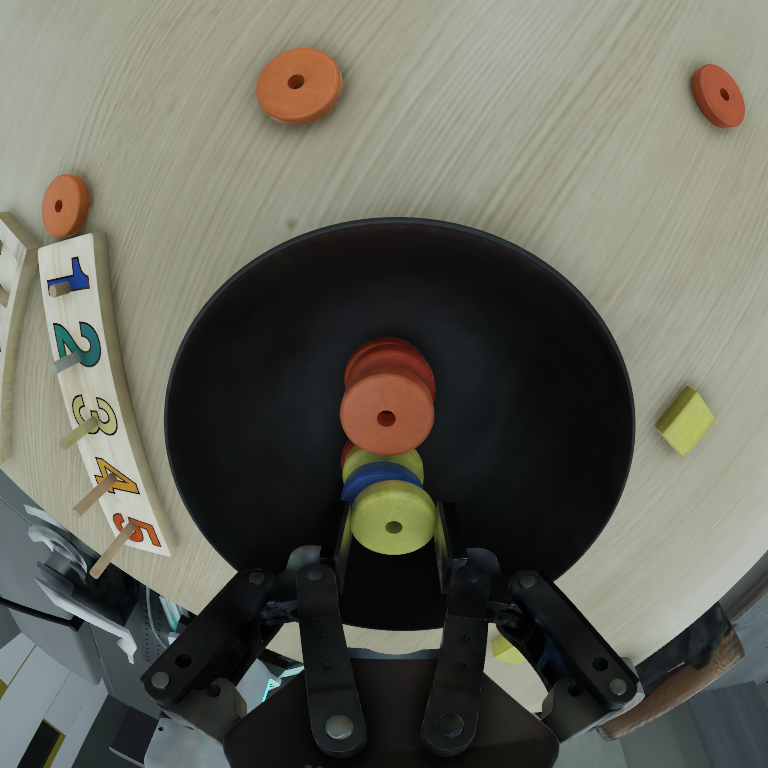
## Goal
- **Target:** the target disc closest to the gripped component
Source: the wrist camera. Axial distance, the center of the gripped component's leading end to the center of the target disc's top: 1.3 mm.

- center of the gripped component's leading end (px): (393,511)
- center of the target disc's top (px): (382,507)
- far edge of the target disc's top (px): (380,536)
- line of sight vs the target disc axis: 40°
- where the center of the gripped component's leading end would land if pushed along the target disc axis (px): (393,510)
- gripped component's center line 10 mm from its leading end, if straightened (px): (392,527)
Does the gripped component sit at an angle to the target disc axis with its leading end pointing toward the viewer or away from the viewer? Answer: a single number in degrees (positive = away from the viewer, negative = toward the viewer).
1
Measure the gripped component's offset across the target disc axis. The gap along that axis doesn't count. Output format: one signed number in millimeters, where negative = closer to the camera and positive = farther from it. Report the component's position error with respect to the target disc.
1.2
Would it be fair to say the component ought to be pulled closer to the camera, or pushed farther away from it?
pulled
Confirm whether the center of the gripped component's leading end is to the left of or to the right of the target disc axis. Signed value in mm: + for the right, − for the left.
5.2
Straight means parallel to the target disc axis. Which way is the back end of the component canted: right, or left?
It's canted right.
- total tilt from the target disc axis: 2°
